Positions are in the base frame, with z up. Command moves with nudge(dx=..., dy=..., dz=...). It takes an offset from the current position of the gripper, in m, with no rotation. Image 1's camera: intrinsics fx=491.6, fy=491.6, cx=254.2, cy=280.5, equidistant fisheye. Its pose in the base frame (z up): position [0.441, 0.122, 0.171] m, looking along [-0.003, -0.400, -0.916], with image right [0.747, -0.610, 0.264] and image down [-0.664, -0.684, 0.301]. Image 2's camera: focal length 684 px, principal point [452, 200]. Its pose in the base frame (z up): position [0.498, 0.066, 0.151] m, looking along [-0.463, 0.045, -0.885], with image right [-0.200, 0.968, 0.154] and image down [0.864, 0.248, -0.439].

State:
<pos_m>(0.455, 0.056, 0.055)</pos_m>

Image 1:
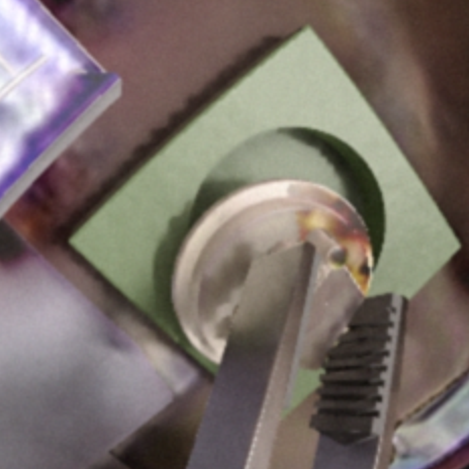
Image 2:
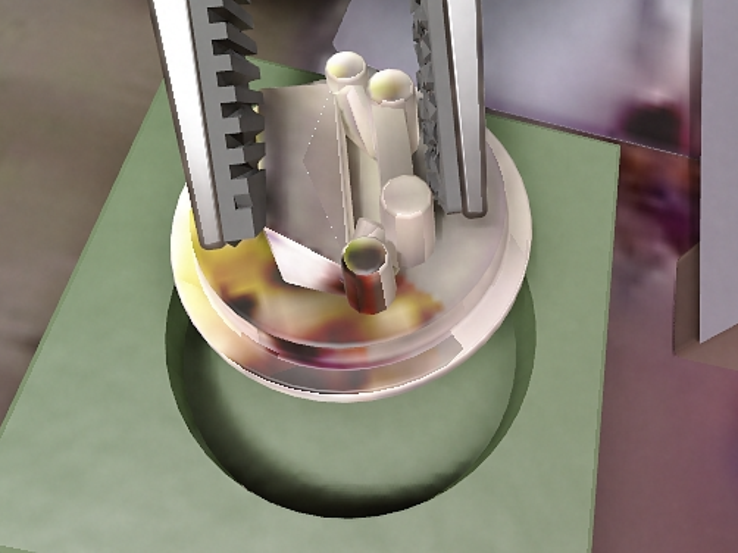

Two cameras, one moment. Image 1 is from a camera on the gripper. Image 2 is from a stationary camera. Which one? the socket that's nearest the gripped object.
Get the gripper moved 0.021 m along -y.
nudge(dx=0.000, dy=-0.021, dz=0.000)
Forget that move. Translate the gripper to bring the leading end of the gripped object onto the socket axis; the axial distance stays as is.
nudge(dx=0.015, dy=0.005, dz=0.000)
